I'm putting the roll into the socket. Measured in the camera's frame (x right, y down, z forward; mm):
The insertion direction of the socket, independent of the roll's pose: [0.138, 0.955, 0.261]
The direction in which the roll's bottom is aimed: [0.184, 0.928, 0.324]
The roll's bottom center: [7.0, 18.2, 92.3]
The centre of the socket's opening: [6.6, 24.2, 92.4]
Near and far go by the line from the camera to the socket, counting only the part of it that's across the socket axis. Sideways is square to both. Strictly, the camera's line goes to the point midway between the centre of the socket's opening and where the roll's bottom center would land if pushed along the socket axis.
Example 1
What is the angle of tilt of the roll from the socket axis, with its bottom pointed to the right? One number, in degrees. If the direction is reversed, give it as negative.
+3
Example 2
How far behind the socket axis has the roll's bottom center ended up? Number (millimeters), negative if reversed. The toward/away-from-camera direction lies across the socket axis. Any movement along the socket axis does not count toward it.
+1
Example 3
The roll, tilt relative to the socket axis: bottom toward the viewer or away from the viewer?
away
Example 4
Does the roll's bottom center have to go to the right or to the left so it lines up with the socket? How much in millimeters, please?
left, 1 mm
